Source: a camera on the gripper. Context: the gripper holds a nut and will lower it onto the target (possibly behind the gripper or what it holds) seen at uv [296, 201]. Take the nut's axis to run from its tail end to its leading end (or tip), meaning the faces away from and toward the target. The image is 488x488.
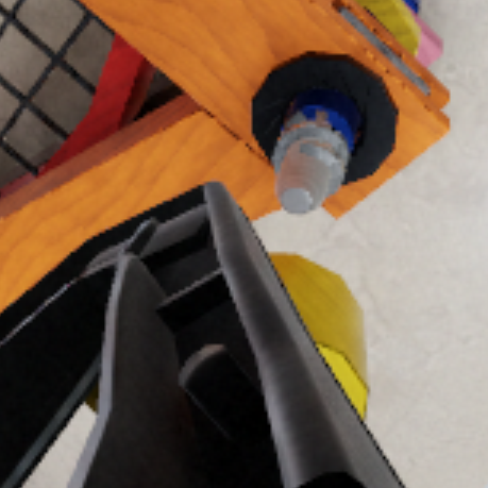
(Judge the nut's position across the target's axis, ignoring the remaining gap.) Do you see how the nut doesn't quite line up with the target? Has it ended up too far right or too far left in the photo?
It's ended up too far right.
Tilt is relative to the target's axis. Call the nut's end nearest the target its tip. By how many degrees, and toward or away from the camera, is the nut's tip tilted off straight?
6 degrees, away from the camera.
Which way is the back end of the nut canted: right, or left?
It's canted right.
